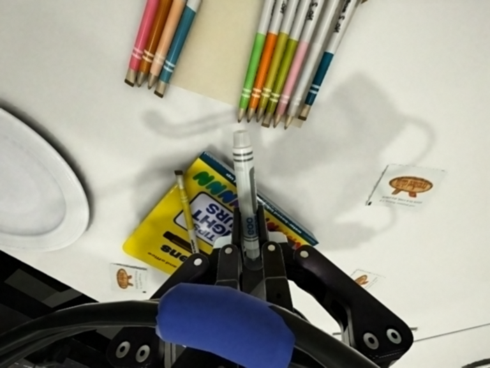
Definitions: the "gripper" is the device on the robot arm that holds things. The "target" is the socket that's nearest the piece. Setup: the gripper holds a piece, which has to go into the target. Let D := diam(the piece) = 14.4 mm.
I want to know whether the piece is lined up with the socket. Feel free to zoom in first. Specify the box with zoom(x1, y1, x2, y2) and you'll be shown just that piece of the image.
zoom(200, 200, 300, 300)
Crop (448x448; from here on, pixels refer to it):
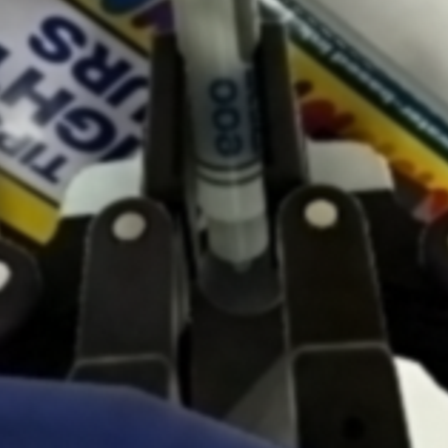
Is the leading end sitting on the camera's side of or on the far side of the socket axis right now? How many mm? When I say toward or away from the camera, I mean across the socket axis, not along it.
0 mm
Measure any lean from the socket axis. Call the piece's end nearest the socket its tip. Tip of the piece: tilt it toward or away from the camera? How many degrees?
Away, 7°
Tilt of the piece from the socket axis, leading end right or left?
right
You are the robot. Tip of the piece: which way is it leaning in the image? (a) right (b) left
a
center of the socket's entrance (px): (243, 273)
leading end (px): (241, 269)
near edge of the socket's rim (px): (242, 311)
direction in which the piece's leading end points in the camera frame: [0.10, 0.91, 0.40]
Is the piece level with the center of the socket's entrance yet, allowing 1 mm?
yes
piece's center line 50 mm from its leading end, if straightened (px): (249, 74)
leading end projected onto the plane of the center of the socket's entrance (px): (241, 271)
